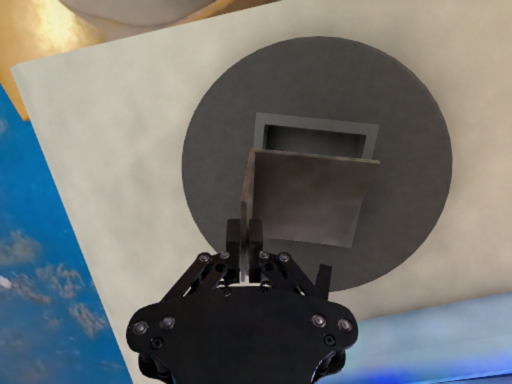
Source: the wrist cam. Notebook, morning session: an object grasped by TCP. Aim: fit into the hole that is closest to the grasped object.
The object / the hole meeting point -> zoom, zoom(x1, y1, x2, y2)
zoom(180, 50, 420, 290)
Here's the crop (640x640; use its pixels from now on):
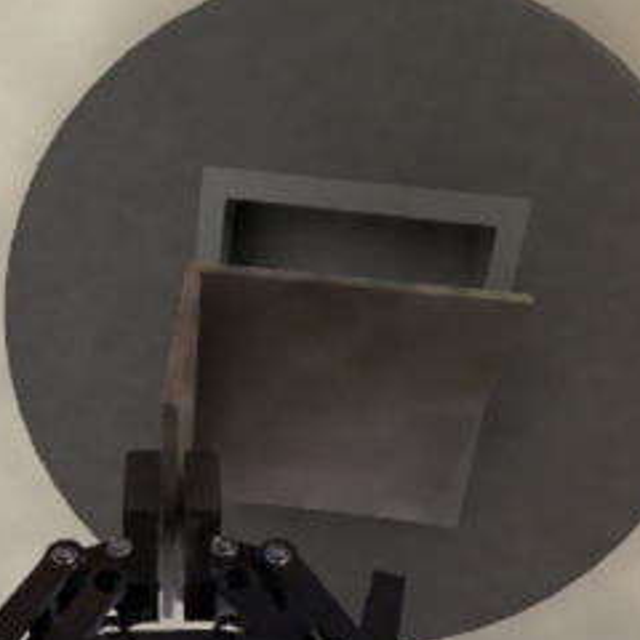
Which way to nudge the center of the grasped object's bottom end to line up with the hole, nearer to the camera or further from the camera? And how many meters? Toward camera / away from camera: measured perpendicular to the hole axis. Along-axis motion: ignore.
Further, 0.001 m
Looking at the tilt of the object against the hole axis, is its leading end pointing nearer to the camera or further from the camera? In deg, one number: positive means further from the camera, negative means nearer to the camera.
-26.9
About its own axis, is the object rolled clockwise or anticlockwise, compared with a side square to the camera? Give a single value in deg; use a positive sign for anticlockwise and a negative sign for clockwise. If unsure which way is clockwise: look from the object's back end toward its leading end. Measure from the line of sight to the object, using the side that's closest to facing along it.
-9.3
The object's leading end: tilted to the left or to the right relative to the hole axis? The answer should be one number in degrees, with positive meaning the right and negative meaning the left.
-1.5
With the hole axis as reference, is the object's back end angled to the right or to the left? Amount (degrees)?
Right, 1.5°
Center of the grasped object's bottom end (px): (327, 405)
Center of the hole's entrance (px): (336, 356)
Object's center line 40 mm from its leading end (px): (329, 549)
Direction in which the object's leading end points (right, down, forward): [0.10, -0.72, 0.69]
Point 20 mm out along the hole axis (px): (336, 379)
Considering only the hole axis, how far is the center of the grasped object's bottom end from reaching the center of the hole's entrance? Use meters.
Unclear at this size: probably 0.023 to 0.047 m. A closer look would settle it.
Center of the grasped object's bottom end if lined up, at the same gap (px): (336, 409)
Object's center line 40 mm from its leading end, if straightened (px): (325, 480)
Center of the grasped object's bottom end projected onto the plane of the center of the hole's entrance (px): (329, 353)
